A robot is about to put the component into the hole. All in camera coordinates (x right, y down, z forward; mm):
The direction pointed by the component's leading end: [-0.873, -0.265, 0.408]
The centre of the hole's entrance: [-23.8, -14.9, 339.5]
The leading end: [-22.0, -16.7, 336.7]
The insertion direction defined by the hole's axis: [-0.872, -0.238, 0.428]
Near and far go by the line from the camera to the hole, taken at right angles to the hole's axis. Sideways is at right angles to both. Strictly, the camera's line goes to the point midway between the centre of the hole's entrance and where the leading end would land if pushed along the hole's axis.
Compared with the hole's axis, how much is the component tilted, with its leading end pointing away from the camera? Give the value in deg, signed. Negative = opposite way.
-1.2
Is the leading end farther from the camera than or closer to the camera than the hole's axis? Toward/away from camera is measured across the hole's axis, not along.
Closer
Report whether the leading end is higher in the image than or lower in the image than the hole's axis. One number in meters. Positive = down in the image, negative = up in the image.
-0.0022
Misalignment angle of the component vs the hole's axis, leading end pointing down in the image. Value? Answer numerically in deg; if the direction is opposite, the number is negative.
-1.5
